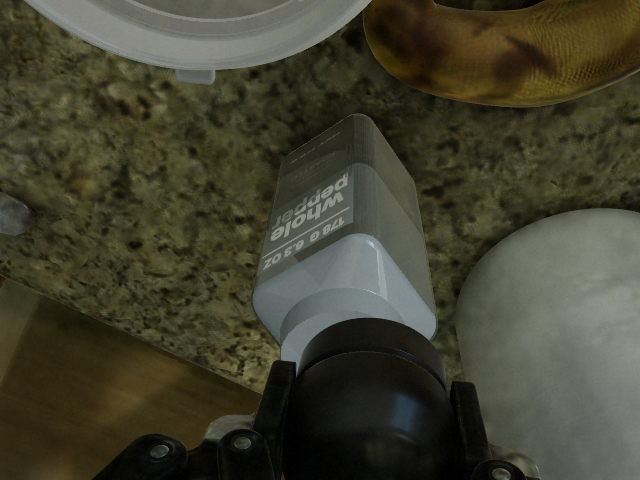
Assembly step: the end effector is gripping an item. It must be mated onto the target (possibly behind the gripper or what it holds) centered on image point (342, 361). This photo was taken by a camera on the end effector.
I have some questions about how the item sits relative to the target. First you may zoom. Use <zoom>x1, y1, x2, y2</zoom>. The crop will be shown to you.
<zoom>190, 140, 530, 480</zoom>
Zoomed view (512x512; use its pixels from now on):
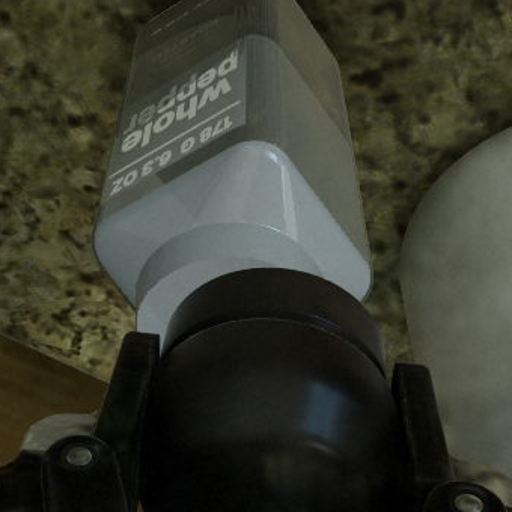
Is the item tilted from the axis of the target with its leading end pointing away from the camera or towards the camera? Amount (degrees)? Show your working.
If it were straight, the item would be seen about 44° from end-on
It's seen about 44° from end-on
Its back end leans 44 - 44 = 0°
So: 0°
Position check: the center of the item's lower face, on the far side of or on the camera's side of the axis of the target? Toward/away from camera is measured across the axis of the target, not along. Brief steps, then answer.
Leading end at (273,352), target at (230,333)
Gap along the axis ≈ 4.4 mm
Pushed straight on, it lands at (272,338)
Its miss has a component of 5.2 px away from the camera
Scale that way ≈ 3.4 px/mm
Offset = 5.2 / 3.4 = 1.5 mm
So: Far side
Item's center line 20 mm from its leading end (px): (269,424)
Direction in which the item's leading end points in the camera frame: [0.10, -0.53, 0.84]
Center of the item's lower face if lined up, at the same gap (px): (229,347)
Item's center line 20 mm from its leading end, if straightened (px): (275,425)
